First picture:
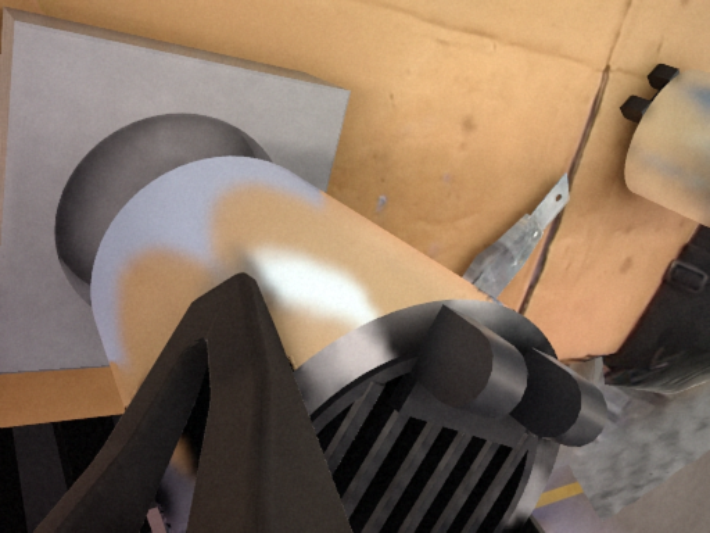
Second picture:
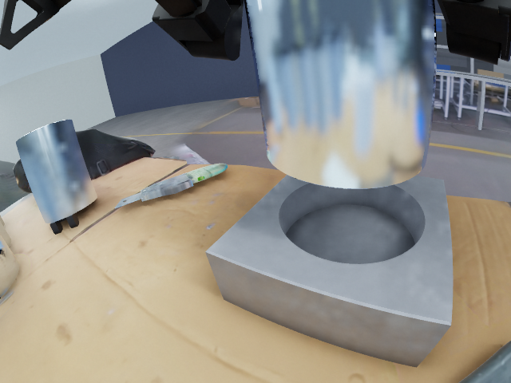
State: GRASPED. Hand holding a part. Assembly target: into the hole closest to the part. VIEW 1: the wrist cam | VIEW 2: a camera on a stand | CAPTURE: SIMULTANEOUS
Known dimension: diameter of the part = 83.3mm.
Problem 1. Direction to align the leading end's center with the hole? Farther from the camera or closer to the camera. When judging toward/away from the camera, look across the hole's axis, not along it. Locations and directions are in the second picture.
closer
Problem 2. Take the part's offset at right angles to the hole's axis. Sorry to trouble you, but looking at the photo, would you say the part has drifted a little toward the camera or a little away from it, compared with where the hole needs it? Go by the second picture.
away
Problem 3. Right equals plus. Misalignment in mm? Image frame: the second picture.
-4.1 mm
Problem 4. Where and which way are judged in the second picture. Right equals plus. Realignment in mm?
4.1 mm
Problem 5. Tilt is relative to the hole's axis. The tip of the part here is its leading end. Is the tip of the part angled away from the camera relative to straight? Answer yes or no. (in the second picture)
yes
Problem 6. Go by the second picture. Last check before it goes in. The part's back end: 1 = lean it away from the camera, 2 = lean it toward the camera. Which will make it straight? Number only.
1
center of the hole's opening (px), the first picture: [181, 228]
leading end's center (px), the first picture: [226, 281]
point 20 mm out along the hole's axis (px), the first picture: [198, 250]
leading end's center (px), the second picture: [346, 145]
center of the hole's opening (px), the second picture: [352, 209]
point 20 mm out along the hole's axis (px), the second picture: [354, 177]
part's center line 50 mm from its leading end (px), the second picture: [344, 46]
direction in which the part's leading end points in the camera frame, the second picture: [0.14, 0.83, 0.53]
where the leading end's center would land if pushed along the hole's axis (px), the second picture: [345, 204]
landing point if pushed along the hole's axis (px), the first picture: [193, 239]
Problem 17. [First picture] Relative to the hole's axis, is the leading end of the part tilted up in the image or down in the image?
down
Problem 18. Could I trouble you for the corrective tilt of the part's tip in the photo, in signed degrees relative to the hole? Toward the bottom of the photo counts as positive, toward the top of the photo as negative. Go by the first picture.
-4°
